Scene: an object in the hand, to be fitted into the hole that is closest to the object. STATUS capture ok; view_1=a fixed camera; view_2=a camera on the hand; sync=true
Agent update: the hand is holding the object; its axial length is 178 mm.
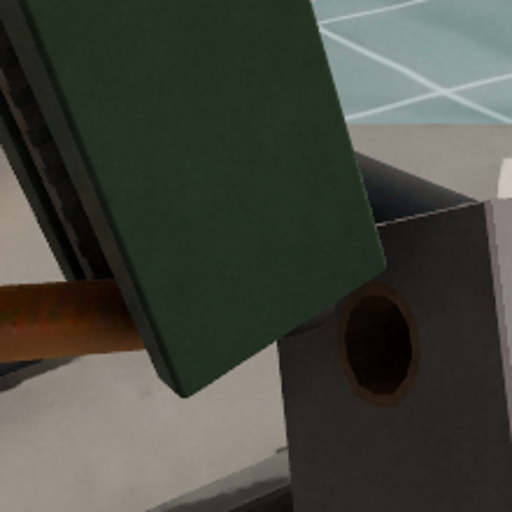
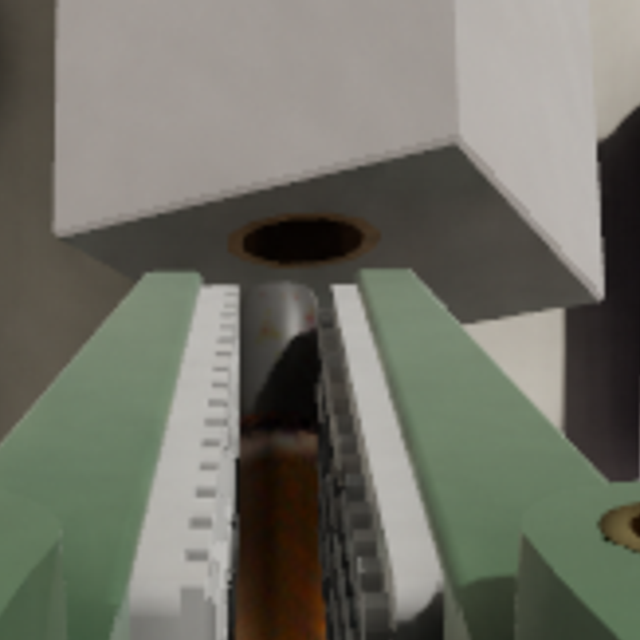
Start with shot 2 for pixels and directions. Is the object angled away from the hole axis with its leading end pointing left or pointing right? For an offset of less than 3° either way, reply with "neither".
neither
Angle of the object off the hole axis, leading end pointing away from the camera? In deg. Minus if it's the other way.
0
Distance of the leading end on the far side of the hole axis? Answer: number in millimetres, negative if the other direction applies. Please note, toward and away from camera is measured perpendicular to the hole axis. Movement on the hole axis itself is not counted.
-4.4
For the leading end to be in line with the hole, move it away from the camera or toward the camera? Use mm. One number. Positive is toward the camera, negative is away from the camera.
-4.4
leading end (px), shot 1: (318, 300)
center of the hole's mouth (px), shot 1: (377, 345)
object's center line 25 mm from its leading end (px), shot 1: (94, 314)
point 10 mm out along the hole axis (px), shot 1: (295, 352)
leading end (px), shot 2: (277, 294)
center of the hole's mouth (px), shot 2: (303, 242)
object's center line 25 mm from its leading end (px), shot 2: (277, 577)
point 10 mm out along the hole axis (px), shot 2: (304, 348)
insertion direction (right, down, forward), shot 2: [0.00, -0.98, 0.18]
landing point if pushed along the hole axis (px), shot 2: (276, 223)
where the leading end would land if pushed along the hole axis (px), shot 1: (371, 296)
